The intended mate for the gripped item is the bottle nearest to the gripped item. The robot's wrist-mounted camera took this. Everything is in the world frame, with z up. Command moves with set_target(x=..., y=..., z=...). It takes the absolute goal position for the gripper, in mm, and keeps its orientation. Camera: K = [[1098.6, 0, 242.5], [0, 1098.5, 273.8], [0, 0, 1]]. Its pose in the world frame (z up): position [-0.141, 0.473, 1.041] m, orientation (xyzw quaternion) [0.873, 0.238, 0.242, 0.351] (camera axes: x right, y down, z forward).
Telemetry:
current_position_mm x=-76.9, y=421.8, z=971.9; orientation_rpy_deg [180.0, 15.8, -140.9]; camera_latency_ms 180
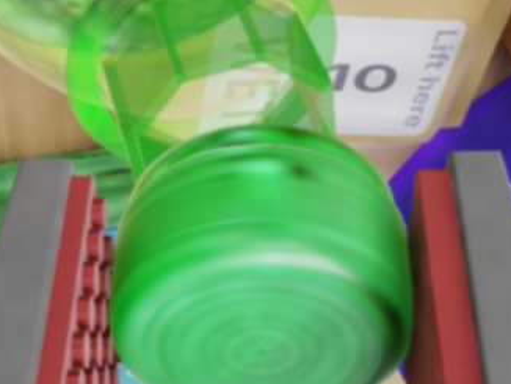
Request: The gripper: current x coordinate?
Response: -76.9 mm

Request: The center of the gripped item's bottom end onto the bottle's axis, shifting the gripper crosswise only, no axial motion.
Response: set_target(x=-79.3, y=424.0, z=971.9)

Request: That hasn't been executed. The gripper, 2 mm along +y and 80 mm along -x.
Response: set_target(x=-156.9, y=423.8, z=971.9)
